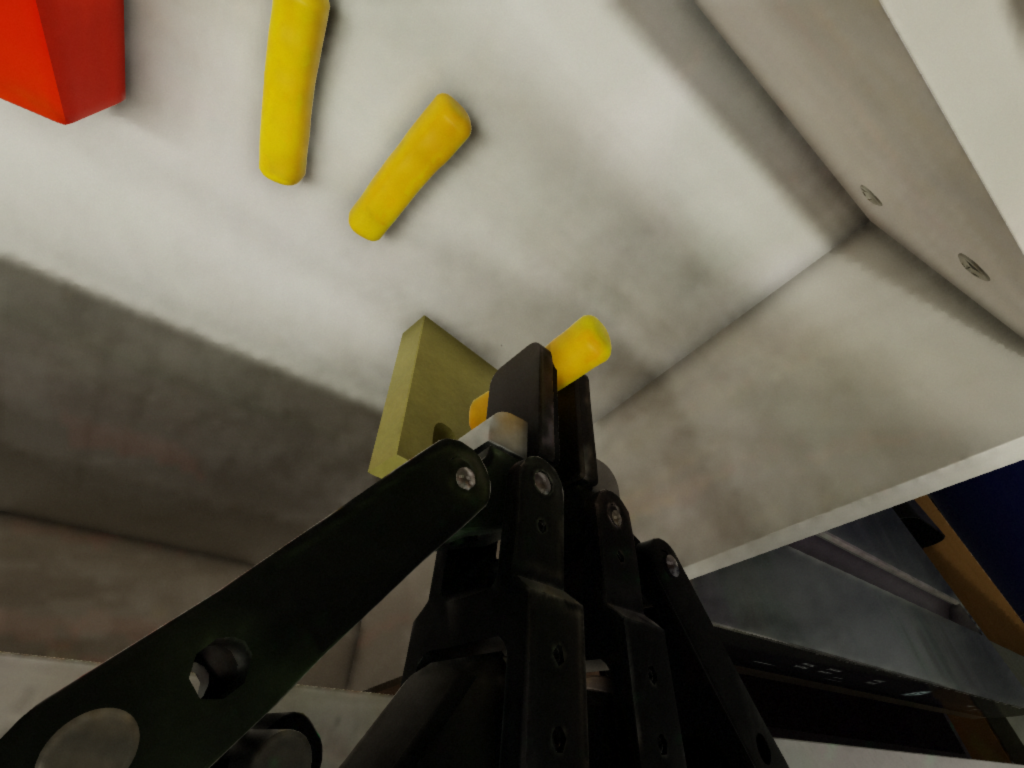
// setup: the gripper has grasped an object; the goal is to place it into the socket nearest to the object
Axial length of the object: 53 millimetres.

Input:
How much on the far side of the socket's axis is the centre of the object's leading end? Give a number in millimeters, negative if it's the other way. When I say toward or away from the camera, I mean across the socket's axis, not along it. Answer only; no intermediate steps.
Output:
-9

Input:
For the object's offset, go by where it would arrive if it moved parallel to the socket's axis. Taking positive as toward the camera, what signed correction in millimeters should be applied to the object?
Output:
-9 mm

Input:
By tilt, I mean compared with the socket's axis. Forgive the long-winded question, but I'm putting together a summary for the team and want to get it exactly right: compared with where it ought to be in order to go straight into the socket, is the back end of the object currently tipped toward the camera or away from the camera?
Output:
Toward

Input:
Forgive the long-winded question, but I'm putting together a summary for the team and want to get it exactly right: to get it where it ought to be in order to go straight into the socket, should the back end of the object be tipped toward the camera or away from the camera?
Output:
Away

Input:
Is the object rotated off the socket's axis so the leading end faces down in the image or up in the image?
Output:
down

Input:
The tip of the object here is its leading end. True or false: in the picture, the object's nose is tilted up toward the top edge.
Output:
False

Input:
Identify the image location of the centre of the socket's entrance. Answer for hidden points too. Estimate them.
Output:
[444, 443]

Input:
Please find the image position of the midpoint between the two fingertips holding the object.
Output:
[540, 372]

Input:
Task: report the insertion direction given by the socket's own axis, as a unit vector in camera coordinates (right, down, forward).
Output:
[-0.74, 0.47, 0.48]

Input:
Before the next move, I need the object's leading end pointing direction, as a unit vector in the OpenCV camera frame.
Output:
[-0.67, 0.50, 0.55]

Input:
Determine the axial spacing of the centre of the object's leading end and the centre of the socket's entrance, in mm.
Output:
24 mm

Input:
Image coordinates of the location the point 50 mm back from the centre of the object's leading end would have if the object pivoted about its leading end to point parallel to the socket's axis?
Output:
[604, 345]

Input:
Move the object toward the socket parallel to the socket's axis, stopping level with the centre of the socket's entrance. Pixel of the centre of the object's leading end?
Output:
[429, 451]
